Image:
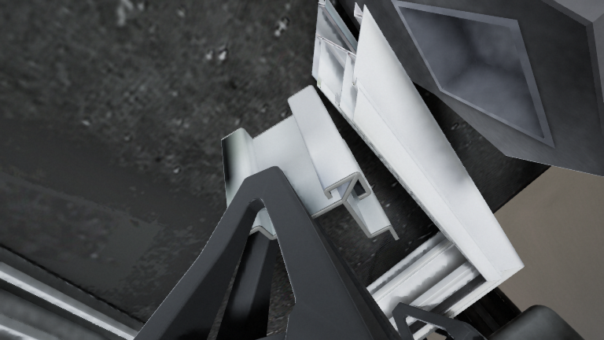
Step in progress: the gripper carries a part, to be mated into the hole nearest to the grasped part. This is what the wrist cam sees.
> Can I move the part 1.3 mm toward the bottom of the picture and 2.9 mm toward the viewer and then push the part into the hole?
No. That move goes the wrong way. Swing the part's back end 12° toward the bottom of the picture, pivoting on its leading end. Twist it 7° anticlockwise, as seen from its back end. Move the part 1.3 mm toward the bottom of the picture and 2.9 mm away from the viewer. Then slide it straight in.
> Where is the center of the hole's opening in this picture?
[465, 67]
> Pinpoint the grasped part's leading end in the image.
[354, 158]
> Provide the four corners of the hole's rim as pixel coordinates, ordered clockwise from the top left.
[397, 5], [509, 27], [545, 139], [442, 89]
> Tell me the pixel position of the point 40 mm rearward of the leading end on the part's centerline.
[274, 203]
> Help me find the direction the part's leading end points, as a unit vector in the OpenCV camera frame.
[0.86, -0.49, -0.17]
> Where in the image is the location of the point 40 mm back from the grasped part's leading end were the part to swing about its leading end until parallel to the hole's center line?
[284, 218]
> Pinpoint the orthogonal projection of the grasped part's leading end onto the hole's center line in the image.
[356, 161]
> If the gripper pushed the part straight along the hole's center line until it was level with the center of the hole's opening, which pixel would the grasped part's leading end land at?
[465, 62]
